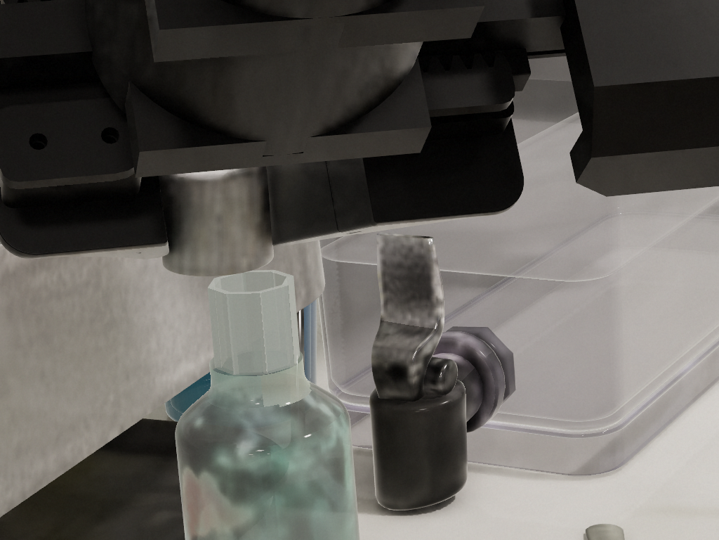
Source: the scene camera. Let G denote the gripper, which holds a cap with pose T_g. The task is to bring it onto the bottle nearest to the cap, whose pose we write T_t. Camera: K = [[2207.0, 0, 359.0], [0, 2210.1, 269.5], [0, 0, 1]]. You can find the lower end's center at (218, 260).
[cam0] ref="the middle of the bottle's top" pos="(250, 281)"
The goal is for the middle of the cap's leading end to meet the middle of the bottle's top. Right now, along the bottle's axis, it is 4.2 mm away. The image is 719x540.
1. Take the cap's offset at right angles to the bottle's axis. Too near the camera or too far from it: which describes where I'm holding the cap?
Too far from it.
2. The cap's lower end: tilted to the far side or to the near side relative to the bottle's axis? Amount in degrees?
1° to the far side
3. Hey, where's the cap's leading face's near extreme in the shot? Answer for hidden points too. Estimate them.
(219, 276)
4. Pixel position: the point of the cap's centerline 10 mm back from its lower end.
(214, 214)
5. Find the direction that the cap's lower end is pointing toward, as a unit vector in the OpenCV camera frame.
[0.05, 0.96, 0.29]
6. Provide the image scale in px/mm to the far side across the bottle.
1.3
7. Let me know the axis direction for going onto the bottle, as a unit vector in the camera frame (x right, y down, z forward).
[0.07, 0.96, 0.28]
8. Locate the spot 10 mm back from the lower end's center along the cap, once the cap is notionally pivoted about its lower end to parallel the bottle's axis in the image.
(214, 213)
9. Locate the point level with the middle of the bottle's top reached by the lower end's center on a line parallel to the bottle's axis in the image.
(220, 280)
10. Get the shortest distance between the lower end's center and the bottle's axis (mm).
7.1
